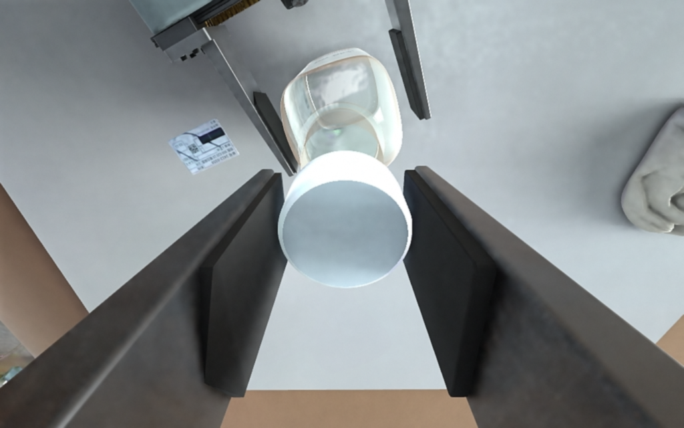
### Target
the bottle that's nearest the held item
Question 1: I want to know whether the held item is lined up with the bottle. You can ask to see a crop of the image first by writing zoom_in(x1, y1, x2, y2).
zoom_in(220, 60, 430, 270)
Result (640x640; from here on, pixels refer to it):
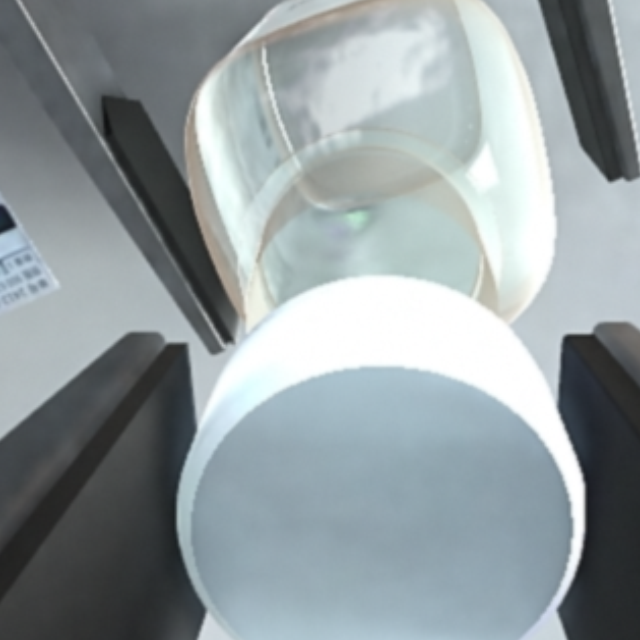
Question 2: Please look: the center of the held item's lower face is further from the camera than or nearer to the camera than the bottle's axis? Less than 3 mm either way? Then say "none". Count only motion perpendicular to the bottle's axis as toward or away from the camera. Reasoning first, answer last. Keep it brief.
Leading end at (380, 442), bottle at (372, 320)
Gap along the axis ≈ 23.1 mm
Pushed straight on, it lands at (377, 353)
Its miss has a component of 33.5 px further from the camera
Scale that way ≈ 7.1 px/mm
Offset = 33.5 / 7.1 = 4.7 mm
Final answer: Further
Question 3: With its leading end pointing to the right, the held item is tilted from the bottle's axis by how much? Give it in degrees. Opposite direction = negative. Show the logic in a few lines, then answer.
Leading end at (380, 442)
20 mm back along its center line: (381, 541)
If it were straight, that would be at (384, 554)
The difference has a component of 3.1 px to the left
At about 11.05 px/mm, that's 3.1 / 11.05 = 0.3 mm
Its back end leans asin(0.3 / 20) = 1° that way, so its leading end points to the right
Final answer: 1
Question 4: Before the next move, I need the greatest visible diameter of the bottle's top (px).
254
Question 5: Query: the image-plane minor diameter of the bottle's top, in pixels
236
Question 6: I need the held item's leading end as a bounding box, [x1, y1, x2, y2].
[210, 276, 551, 581]
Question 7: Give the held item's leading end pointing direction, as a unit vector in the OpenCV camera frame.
[0.01, -0.47, 0.88]
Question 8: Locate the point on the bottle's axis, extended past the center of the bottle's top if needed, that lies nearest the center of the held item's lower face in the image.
(374, 404)
